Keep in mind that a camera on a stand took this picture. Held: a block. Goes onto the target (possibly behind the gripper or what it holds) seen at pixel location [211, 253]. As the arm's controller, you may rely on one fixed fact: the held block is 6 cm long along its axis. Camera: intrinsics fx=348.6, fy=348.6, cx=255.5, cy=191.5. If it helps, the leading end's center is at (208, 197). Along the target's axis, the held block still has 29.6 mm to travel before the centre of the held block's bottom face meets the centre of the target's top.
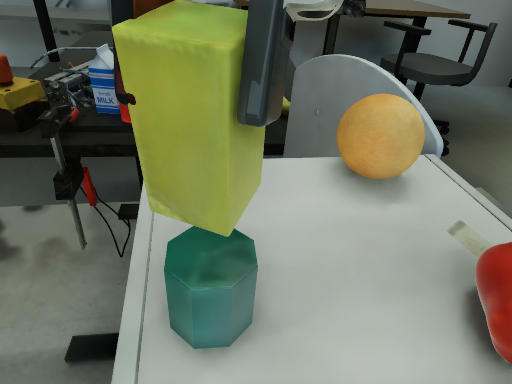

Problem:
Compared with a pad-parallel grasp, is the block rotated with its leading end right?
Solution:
No

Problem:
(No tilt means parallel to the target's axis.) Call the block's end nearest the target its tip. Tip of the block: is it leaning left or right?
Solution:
Right.

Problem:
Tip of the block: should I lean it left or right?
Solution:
Left.

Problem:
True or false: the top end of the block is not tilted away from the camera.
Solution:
True

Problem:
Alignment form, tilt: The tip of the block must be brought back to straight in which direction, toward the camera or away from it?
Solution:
The tip must be brought back 6.8° toward the camera.

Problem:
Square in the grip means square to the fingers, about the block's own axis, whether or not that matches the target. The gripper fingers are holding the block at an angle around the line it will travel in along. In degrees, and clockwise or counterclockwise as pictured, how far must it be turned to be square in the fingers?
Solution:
5.0 degrees, counterclockwise

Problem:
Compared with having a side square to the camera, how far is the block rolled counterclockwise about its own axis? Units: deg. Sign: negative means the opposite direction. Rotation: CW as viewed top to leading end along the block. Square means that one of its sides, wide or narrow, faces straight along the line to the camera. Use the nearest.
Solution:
-29.4

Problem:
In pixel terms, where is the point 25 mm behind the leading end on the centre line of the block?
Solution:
(205, 138)

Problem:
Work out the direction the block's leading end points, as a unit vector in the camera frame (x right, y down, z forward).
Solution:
[-0.05, 0.74, 0.67]

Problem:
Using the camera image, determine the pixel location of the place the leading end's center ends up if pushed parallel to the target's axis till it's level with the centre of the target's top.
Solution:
(208, 255)

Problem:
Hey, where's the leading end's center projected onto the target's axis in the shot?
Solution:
(211, 194)
